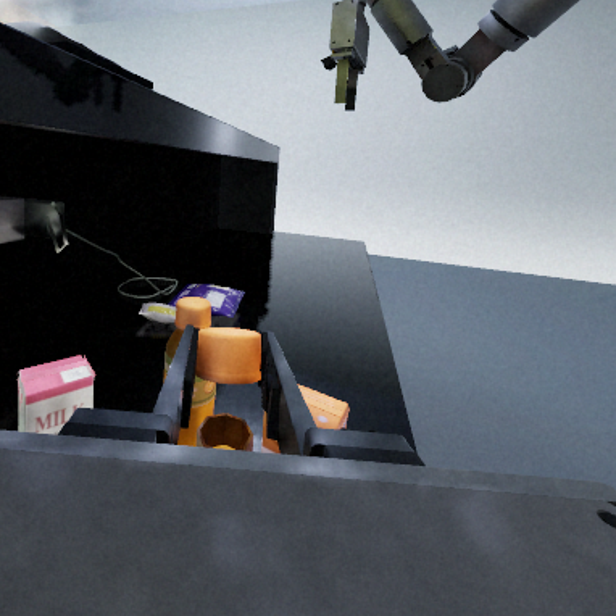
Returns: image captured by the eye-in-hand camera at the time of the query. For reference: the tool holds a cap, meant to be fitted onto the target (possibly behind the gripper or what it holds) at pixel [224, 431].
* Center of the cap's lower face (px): (227, 374)
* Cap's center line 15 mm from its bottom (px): (229, 340)
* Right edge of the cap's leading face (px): (261, 377)
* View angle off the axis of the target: 52 deg
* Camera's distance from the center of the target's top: 19.1 cm
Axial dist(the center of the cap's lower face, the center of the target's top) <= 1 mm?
No
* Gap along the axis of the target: 23.0 mm
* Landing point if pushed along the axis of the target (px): (225, 421)
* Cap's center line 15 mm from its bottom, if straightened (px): (229, 343)
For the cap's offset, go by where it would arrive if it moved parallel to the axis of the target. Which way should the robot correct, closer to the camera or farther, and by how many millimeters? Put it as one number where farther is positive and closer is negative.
-6.8 mm
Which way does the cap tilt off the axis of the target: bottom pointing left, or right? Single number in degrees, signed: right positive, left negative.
1
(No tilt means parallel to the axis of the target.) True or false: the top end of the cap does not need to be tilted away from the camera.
True
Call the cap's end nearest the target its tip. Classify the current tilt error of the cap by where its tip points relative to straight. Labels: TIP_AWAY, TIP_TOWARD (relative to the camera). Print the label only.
TIP_TOWARD
